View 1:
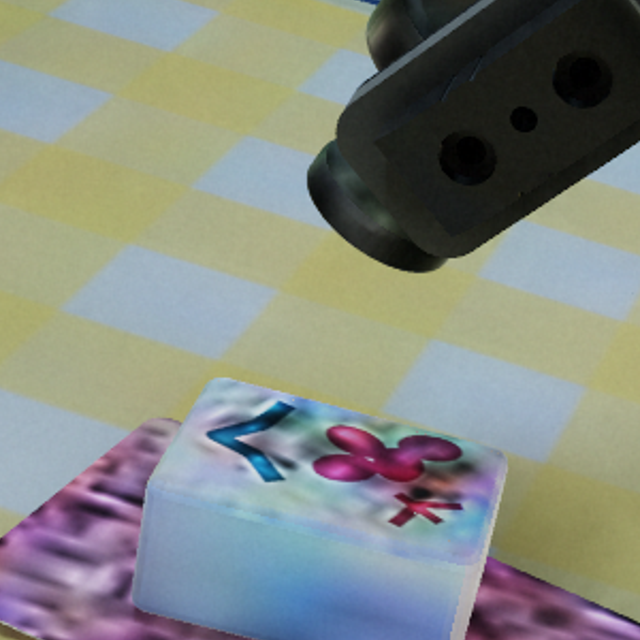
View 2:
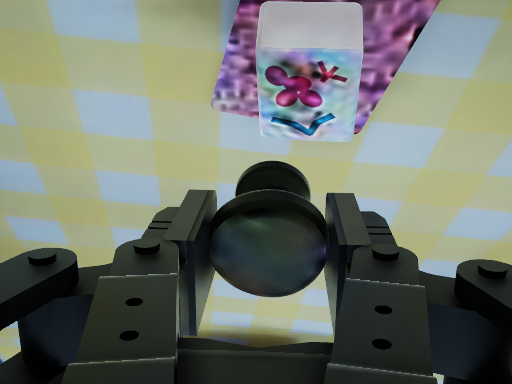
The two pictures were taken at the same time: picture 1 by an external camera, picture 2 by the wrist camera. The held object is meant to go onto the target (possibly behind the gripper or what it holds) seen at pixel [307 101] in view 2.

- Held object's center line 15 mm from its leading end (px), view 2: (271, 223)
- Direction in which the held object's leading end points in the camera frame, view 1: [-0.56, 0.65, 0.52]

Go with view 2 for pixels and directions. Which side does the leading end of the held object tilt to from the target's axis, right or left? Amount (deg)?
1° left

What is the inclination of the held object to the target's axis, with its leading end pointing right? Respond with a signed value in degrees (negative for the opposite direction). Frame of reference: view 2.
-1
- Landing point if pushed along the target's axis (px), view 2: (279, 104)
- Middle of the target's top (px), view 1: (336, 461)
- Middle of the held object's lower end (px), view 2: (273, 191)

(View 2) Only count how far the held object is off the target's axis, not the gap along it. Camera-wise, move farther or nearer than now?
Nearer
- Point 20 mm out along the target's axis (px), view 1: (363, 327)

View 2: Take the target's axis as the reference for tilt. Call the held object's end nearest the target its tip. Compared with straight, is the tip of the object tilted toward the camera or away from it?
The tip is tilted 23° away from the camera.
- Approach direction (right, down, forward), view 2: [0.08, -0.85, 0.52]

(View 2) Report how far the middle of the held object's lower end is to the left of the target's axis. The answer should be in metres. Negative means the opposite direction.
0.0082

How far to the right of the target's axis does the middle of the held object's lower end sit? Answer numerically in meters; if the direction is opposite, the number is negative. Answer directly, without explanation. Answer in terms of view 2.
-0.0082
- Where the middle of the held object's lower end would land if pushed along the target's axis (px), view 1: (334, 427)
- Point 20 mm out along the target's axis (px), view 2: (304, 155)
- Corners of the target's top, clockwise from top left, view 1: (207, 368), (512, 445), (478, 563), (146, 479)
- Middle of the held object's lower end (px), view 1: (375, 216)
